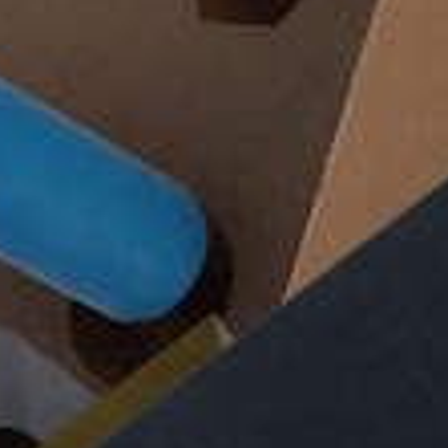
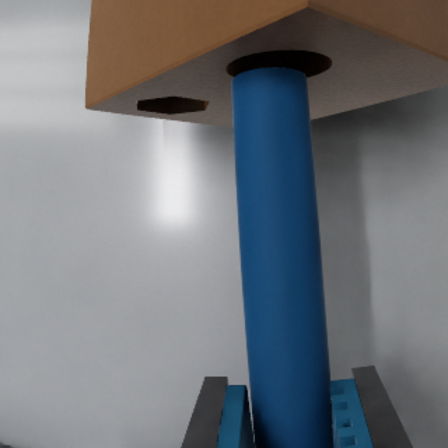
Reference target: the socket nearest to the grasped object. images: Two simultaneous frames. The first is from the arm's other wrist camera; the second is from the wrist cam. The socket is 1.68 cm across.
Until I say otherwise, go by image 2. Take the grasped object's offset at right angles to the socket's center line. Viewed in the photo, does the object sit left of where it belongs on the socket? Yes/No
Yes
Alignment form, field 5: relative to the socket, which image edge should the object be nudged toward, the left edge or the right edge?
Right edge
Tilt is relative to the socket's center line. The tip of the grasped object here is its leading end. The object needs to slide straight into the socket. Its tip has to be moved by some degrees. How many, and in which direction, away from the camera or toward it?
2 degrees, toward the camera.
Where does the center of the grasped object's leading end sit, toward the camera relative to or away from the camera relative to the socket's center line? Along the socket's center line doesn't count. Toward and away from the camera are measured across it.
away
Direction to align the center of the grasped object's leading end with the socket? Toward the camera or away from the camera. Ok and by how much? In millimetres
toward, 2.5 mm
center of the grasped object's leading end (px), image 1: (148, 252)
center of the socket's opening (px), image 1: (149, 291)
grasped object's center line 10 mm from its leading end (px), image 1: (76, 212)
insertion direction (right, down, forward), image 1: [0.65, 0.42, 0.63]
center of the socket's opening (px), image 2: (279, 67)
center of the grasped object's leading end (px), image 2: (269, 79)
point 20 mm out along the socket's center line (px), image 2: (287, 194)
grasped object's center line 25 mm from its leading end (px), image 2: (279, 234)
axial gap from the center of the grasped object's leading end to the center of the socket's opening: 1.1 mm
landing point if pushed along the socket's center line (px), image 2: (268, 72)
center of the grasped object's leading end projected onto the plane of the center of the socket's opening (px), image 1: (155, 256)
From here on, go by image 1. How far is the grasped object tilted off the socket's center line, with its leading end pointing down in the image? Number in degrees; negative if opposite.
-1
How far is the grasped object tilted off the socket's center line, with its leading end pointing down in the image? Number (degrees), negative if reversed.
-1
